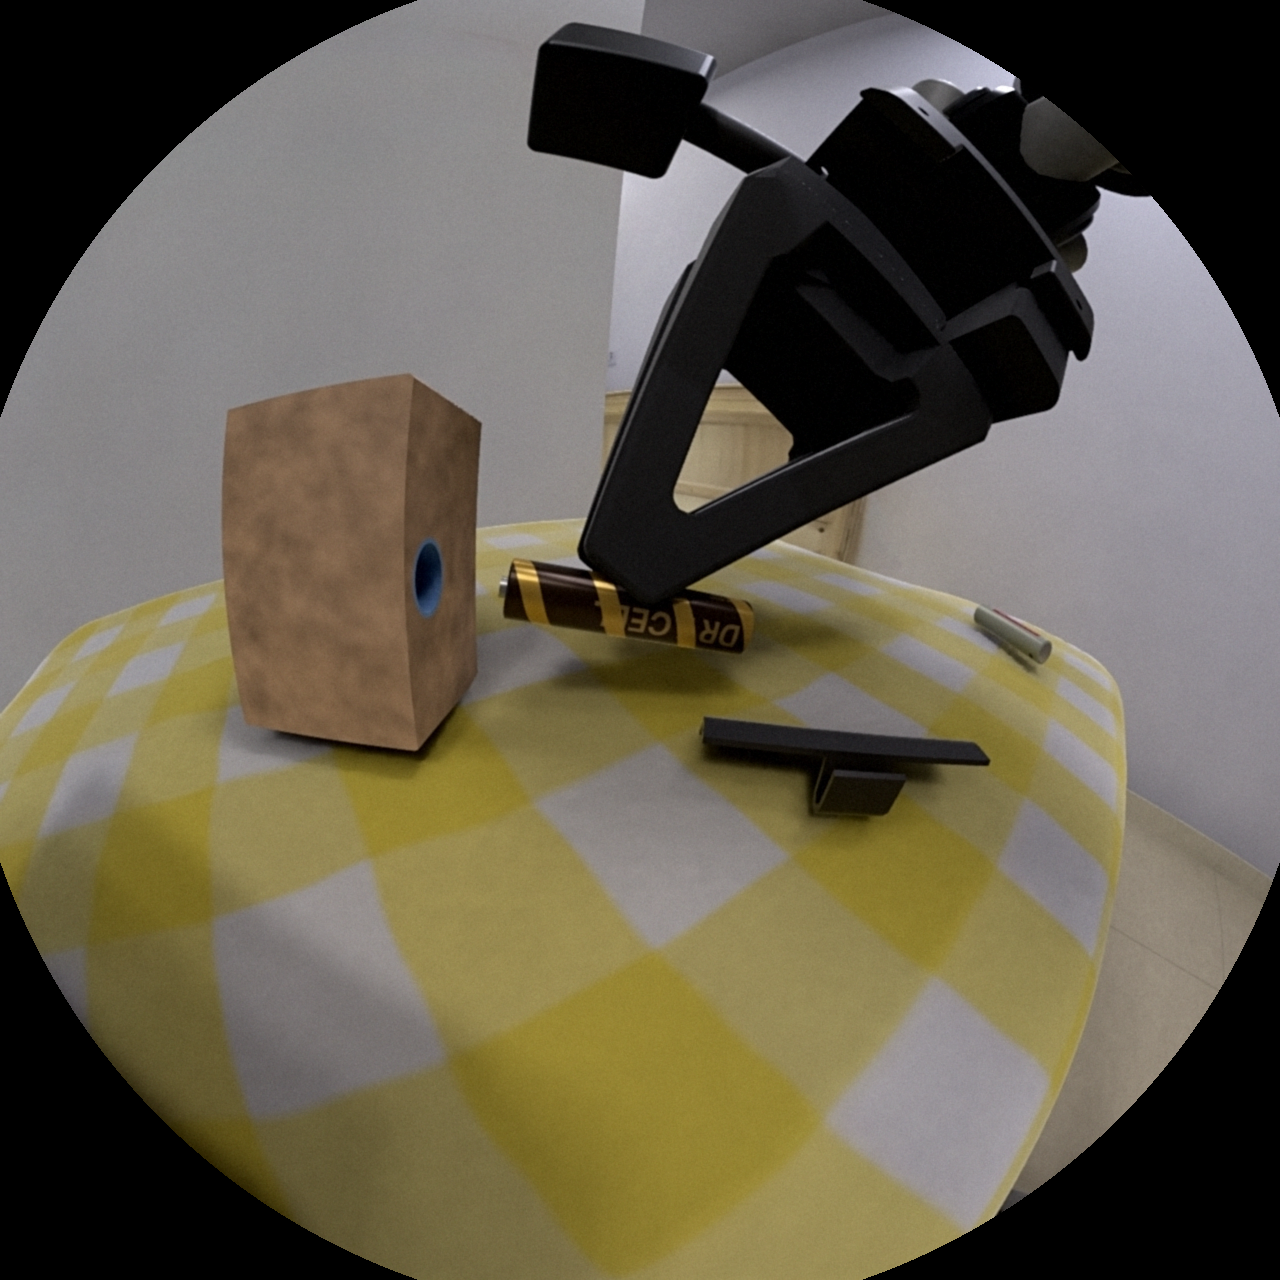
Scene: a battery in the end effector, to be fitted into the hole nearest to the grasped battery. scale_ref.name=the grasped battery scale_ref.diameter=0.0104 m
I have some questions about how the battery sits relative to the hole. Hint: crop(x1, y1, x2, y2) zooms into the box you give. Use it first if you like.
crop(360, 350, 740, 730)
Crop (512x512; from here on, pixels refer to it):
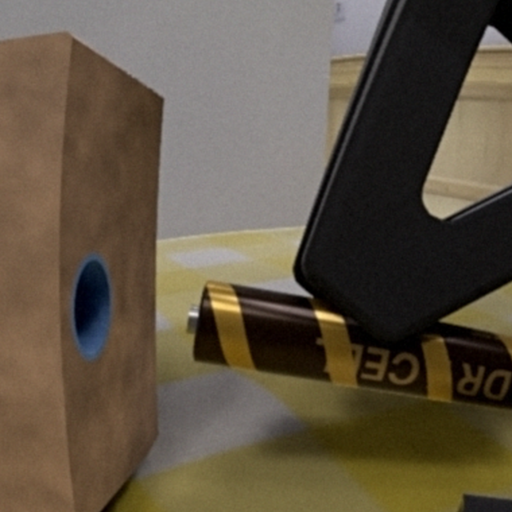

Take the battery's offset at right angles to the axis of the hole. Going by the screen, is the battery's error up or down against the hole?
The error is down on the screen.

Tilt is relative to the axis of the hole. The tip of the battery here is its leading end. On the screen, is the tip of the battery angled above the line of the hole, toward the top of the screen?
Yes

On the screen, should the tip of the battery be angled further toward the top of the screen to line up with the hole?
No

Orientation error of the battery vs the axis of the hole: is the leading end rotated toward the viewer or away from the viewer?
Toward

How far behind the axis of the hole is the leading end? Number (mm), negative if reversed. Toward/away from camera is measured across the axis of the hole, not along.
+1

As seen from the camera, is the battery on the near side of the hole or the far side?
far
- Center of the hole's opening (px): (93, 306)
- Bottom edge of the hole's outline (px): (91, 353)
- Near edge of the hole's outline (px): (74, 306)
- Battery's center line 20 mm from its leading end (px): (345, 344)
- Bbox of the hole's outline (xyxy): [74, 259, 109, 353]
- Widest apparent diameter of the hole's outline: 94 px
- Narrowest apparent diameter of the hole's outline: 35 px
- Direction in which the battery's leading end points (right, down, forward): [-0.95, -0.15, -0.26]
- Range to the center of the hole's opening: 8.2 cm
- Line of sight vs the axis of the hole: 67°
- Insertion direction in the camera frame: [-1.00, -0.05, -0.06]

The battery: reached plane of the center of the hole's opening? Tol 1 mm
No
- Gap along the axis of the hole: 13 mm
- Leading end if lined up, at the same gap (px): (187, 308)
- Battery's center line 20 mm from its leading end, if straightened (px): (350, 325)
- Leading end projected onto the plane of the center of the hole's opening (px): (95, 316)
